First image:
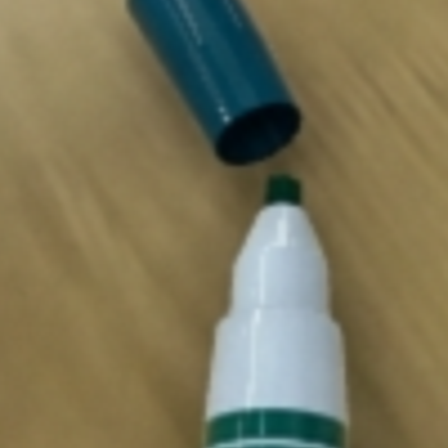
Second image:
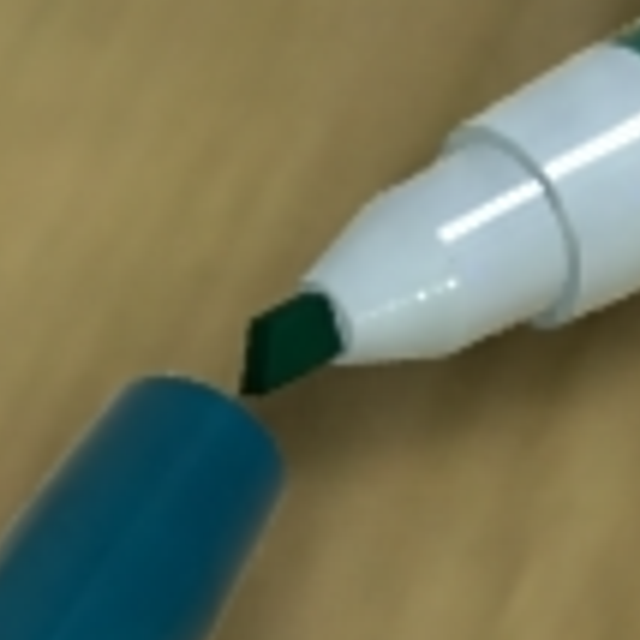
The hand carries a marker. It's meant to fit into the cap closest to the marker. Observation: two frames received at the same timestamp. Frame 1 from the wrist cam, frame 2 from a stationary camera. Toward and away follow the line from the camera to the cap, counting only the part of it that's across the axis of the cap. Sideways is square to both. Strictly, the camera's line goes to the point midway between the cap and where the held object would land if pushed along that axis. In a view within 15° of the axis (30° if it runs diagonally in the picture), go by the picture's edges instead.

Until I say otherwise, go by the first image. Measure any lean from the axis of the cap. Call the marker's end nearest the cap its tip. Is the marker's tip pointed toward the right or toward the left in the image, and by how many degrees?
Toward the right, 25°
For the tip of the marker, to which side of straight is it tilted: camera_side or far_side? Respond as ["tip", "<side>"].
["tip", "far_side"]
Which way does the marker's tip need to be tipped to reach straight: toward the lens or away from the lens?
Toward the lens, by 8°.
